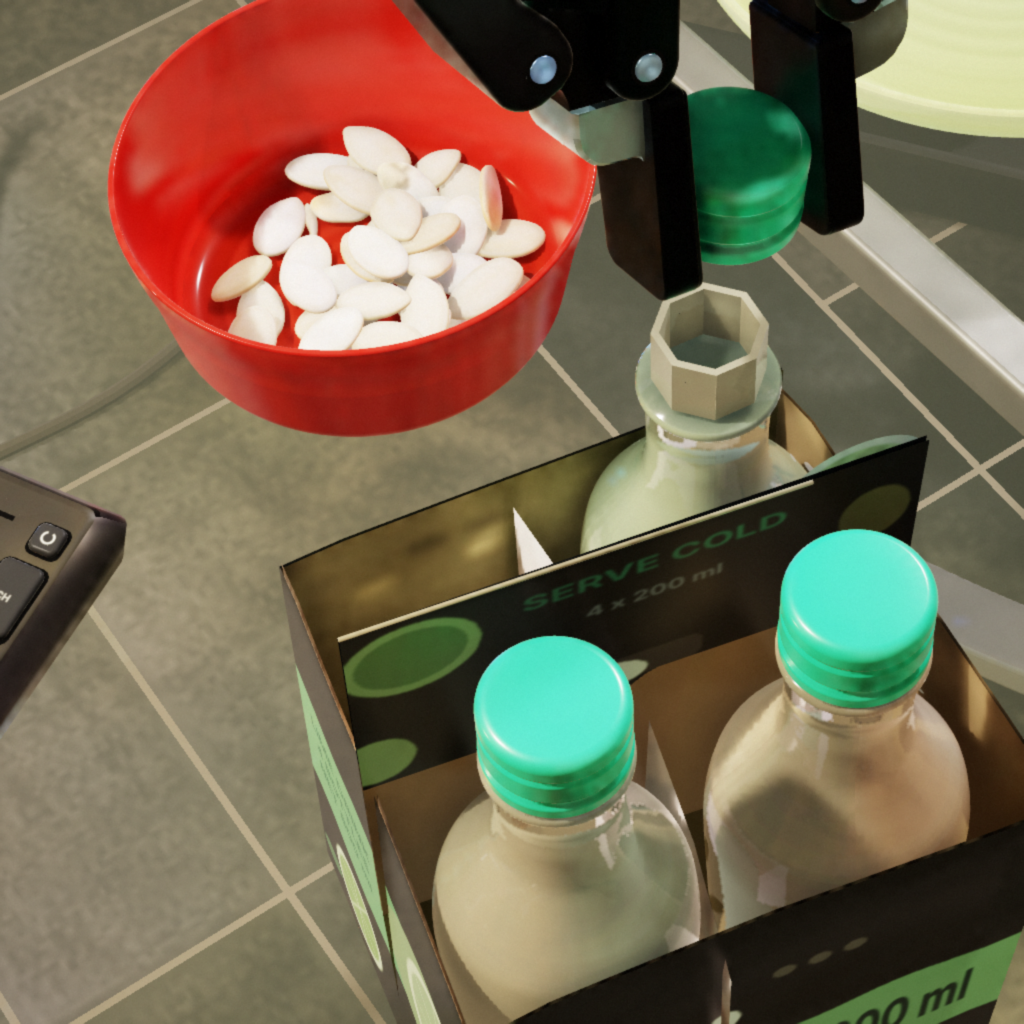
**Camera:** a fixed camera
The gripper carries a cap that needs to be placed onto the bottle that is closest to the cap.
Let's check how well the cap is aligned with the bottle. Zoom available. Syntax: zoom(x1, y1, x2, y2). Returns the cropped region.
zoom(520, 70, 940, 490)
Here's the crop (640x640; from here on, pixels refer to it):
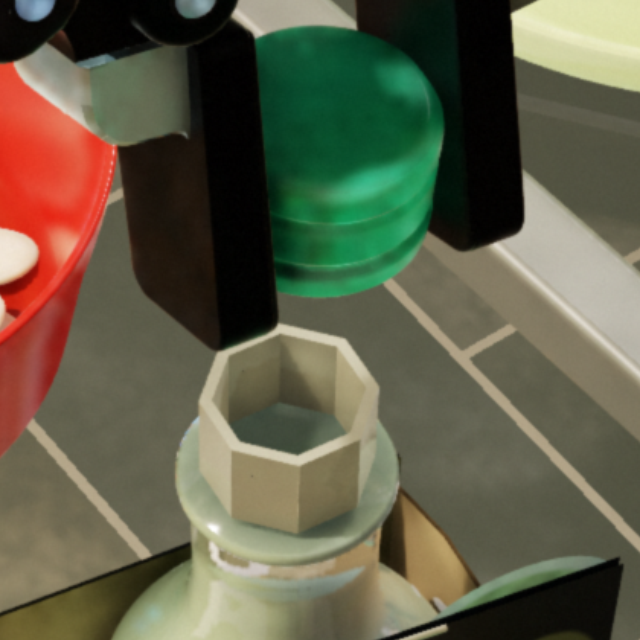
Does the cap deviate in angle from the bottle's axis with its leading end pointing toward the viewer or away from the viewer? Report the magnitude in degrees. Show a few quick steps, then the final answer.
If it were straight, the cap would be seen about 40° from end-on
It's seen about 43° from end-on
Its upper end leans 43 - 40 = 3° away from the viewer, so its leading end points toward the viewer
Answer: toward, 3 degrees
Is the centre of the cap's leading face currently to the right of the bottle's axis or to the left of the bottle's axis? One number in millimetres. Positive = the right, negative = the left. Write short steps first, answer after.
Leading end at x=310, y=210, bottle at x=288, y=393
Gap along the axis ≈ 31.5 mm
Pushed straight on, it lands at x=305, y=387
Its miss has a component of 17.0 px to the right
Scale that way ≈ 8.66 px/mm
Offset = 17.0 / 8.66 = 2.0 mm
Answer: 2.0
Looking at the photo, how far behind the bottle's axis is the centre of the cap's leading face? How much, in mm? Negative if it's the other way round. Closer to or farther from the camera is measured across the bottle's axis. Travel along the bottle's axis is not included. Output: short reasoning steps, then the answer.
Leading end at x=310, y=210, bottle at x=288, y=393
Gap along the axis ≈ 31.5 mm
Pushed straight on, it lands at x=305, y=387
Its miss has a component of 6.0 px away from the viewer
Scale that way ≈ 6.83 px/mm
Offset = 6.0 / 6.83 = 0.9 mm
Answer: 0.9
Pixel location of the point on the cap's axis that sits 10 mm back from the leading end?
x=319, y=147
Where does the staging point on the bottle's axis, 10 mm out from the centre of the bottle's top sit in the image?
x=290, y=339
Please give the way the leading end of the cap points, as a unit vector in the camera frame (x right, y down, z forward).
[-0.03, 0.58, 0.81]
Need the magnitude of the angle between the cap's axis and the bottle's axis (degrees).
5 degrees
